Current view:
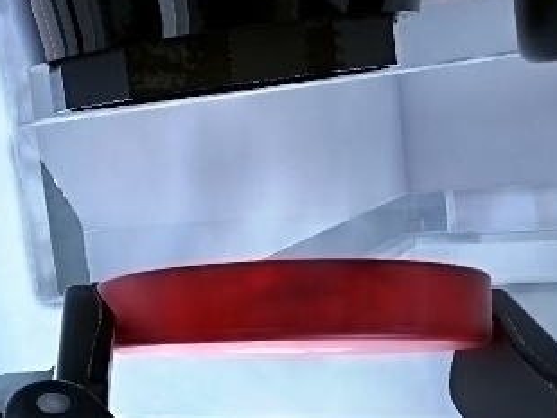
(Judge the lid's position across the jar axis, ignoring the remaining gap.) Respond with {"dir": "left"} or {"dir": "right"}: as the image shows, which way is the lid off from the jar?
{"dir": "right"}

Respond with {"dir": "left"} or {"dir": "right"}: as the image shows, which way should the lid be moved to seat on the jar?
{"dir": "left"}

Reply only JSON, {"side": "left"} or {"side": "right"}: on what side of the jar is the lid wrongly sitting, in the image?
{"side": "right"}

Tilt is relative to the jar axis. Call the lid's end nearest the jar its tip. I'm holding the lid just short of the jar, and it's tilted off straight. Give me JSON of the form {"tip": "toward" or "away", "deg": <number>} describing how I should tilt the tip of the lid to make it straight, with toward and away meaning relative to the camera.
{"tip": "toward", "deg": 17}

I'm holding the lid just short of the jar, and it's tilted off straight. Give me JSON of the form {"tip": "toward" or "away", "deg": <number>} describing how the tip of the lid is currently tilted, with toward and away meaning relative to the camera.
{"tip": "away", "deg": 17}

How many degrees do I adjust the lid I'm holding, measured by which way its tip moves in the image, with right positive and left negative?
-5°
